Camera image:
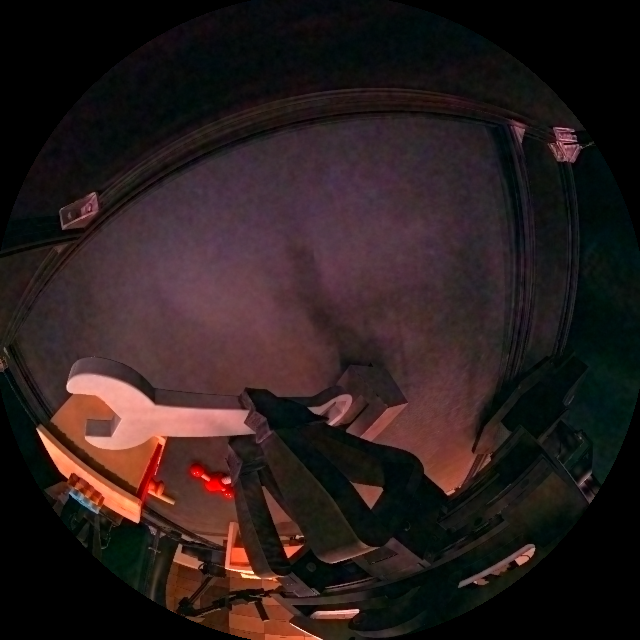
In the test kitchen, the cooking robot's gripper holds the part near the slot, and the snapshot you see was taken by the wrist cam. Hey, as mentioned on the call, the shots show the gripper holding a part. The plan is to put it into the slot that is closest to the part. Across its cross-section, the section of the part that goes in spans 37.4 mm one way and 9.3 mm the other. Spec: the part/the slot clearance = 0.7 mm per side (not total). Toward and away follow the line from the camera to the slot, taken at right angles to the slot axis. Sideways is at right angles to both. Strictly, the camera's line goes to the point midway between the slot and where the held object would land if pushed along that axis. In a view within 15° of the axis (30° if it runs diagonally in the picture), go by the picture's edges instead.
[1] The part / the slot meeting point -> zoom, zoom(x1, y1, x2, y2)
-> zoom(160, 280, 420, 540)
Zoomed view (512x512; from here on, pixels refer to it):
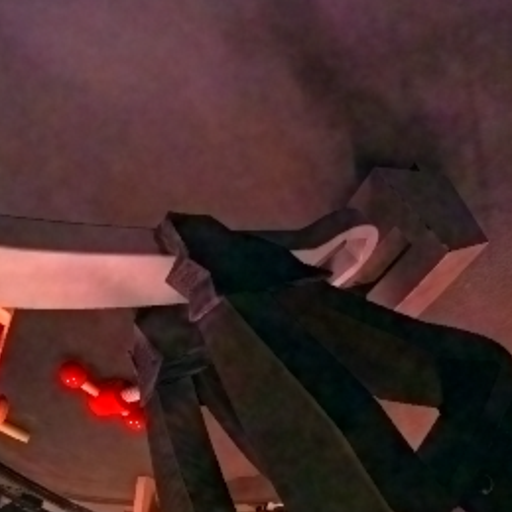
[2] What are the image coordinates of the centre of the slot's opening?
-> (374, 268)
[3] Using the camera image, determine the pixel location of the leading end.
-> (359, 251)
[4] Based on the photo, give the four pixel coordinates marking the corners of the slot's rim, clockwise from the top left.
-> (395, 225), (412, 245), (354, 308), (339, 288)
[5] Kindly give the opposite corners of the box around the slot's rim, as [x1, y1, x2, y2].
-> [339, 225, 412, 308]
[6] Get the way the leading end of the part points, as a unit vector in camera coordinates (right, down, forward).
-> [0.64, 0.23, 0.73]
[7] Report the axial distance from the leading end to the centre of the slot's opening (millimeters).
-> 7.3 mm
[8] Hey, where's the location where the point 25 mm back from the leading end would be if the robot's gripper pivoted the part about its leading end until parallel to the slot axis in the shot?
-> (314, 257)
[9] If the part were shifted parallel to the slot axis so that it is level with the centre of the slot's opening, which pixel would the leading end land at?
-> (371, 250)
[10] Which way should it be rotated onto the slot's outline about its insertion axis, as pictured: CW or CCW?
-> CW
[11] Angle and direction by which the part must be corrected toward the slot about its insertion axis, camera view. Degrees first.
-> 4° clockwise
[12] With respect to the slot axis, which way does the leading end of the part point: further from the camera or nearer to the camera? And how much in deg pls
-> Further, 3 degrees
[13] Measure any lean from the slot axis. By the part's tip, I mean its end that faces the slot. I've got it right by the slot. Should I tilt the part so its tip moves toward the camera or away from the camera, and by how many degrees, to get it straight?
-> Tip toward the camera, 3°
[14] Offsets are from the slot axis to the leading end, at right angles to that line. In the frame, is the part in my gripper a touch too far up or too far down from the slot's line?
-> up
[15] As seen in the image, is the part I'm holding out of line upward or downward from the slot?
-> upward
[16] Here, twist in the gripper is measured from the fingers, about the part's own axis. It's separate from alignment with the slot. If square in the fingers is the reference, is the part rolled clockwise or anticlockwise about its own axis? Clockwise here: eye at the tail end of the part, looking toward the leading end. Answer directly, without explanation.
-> Anticlockwise
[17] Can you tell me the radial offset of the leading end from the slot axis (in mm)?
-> 7.6 mm
